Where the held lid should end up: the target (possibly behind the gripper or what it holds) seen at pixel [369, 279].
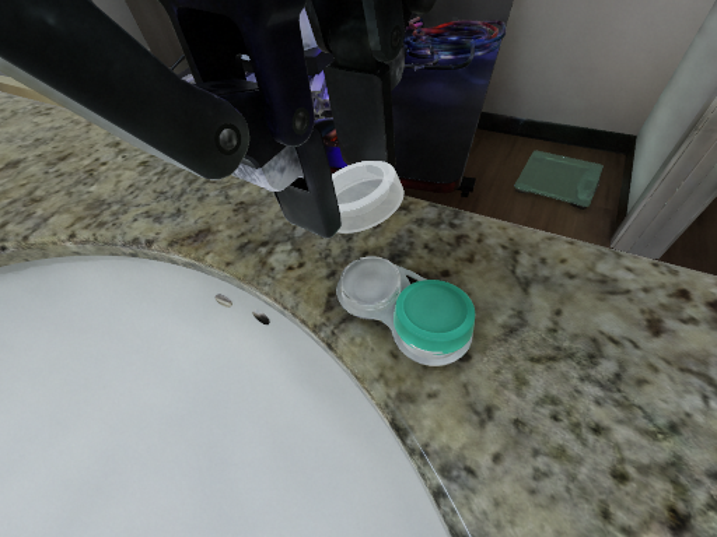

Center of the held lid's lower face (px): (361, 203)
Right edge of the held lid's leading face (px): (403, 189)
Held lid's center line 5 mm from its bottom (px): (357, 192)
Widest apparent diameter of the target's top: 62 px
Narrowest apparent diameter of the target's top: 49 px
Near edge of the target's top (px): (373, 305)
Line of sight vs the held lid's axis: 57 deg
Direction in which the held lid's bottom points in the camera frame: [0.33, 0.66, 0.67]
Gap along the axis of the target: 36.9 mm
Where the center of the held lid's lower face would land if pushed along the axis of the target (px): (369, 266)
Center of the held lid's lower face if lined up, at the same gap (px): (362, 216)
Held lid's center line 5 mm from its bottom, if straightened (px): (360, 193)
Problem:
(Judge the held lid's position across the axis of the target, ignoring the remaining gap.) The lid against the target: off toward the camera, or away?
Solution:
away
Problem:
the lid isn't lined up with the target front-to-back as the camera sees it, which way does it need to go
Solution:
forward, toward the camera
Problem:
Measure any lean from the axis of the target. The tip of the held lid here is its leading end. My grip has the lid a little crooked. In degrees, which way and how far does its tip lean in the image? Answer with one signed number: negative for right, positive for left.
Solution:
-13°
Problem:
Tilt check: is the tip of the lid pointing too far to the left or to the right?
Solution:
right
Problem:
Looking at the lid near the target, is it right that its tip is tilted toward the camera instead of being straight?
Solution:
Yes
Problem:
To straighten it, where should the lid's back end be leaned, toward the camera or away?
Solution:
It should be leaned toward the camera.
